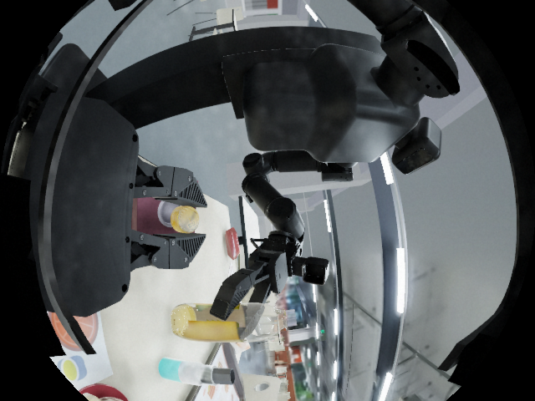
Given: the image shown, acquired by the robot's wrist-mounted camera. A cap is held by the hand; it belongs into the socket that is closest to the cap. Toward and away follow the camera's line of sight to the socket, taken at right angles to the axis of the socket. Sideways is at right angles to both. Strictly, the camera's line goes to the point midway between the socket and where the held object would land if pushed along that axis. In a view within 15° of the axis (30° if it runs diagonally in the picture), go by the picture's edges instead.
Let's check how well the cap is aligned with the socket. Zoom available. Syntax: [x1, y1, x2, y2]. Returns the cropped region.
[120, 160, 220, 260]
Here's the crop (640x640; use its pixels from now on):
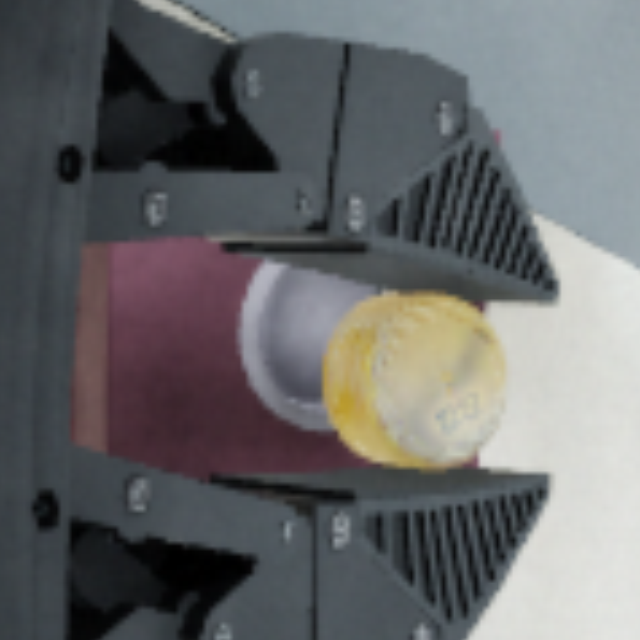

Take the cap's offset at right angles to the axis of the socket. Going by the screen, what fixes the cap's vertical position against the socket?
Bring it higher

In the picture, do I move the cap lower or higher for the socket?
Move it higher in the picture.

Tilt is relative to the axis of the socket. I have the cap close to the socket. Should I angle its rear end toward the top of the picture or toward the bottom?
Bottom

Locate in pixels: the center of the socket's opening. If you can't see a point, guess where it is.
(334, 329)

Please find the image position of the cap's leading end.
(394, 378)

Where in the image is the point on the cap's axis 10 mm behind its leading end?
(423, 380)

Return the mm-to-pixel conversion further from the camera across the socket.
4.5

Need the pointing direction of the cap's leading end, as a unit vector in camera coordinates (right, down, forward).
[-0.85, 0.04, 0.53]

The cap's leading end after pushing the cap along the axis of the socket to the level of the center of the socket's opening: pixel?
(340, 355)

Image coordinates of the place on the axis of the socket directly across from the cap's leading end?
(387, 350)
